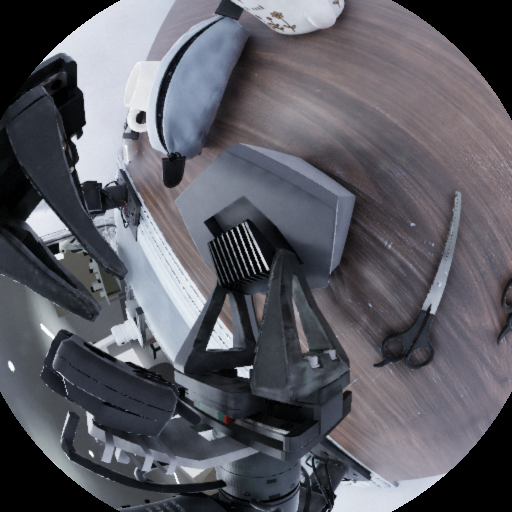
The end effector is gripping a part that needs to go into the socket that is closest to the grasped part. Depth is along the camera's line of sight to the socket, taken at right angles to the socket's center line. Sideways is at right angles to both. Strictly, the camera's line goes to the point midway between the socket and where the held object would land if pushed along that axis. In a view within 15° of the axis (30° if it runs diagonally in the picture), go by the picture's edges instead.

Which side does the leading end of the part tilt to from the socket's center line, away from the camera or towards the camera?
away
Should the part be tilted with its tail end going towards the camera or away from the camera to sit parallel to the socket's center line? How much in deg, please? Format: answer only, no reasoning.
away, 6°
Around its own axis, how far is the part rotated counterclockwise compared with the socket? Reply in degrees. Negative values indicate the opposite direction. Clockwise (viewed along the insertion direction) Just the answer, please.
1
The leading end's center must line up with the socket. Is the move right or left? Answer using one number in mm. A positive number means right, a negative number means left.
-7.7
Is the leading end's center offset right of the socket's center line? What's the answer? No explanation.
yes
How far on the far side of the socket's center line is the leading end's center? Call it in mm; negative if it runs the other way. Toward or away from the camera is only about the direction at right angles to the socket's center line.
7.1
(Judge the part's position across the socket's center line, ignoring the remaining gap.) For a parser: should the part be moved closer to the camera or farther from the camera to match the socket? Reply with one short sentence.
It should be moved closer to the camera.
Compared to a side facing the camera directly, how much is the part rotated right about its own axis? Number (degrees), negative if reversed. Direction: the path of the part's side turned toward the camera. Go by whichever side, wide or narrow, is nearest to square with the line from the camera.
28
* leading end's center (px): (252,259)
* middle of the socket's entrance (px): (248,242)
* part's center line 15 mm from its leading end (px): (243,274)
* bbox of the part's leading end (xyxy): [210, 217, 298, 288]
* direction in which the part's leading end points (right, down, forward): [0.36, -0.64, 0.68]
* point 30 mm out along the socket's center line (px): (227,276)
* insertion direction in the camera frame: [0.40, -0.69, 0.61]
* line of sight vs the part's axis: 48°
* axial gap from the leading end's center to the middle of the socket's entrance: 5.0 mm
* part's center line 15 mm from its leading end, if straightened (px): (242,275)
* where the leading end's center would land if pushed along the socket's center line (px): (254,254)
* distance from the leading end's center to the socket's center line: 10.5 mm
